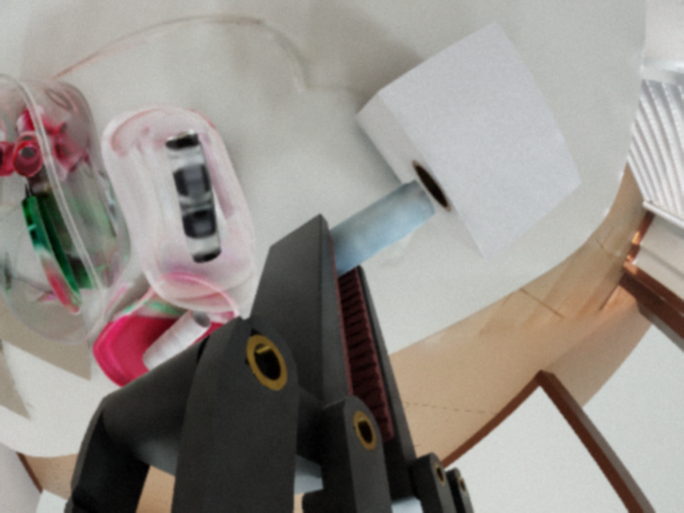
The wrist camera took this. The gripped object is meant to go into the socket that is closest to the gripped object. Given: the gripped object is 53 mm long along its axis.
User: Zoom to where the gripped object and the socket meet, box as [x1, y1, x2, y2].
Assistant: [300, 90, 510, 300]
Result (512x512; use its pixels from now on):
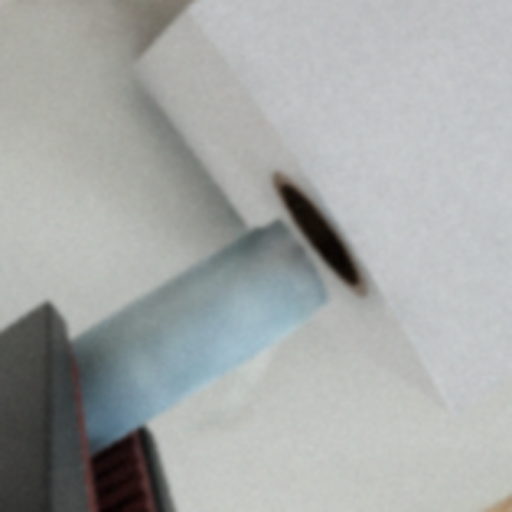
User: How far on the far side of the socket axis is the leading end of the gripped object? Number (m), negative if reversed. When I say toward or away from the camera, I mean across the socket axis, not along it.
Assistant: +0.0056
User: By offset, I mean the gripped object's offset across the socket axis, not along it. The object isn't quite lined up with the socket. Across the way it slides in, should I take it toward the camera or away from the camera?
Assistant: toward
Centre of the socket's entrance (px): x=319, y=234
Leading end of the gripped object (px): x=306, y=259
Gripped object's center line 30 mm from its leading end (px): x=129, y=369
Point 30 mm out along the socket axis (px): x=142, y=365
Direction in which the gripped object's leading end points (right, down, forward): [0.84, -0.52, -0.18]
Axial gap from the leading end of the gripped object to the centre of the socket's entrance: 0.0025 m
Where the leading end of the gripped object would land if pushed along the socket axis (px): x=320, y=249
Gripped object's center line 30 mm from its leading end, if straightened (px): x=137, y=383
